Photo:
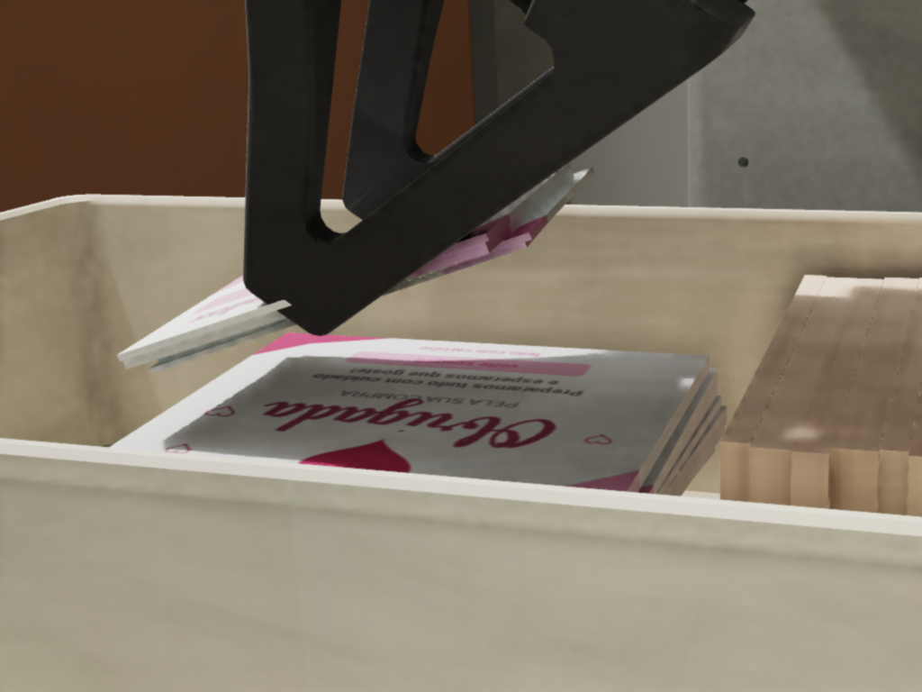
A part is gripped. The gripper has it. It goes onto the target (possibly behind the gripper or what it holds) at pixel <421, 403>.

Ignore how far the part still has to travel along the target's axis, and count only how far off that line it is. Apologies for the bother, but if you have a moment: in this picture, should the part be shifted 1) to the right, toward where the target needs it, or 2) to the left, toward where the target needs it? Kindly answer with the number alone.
1

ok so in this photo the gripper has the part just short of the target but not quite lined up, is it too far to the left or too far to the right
too far to the left

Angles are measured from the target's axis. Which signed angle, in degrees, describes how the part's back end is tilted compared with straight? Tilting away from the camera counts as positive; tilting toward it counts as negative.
+6°

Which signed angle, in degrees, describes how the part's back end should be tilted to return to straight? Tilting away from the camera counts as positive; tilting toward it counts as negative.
-6°

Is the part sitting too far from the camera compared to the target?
Yes

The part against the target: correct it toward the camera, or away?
toward the camera

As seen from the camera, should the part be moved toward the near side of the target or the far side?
near

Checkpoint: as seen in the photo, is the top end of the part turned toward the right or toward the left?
left

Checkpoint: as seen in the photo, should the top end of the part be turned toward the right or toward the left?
right
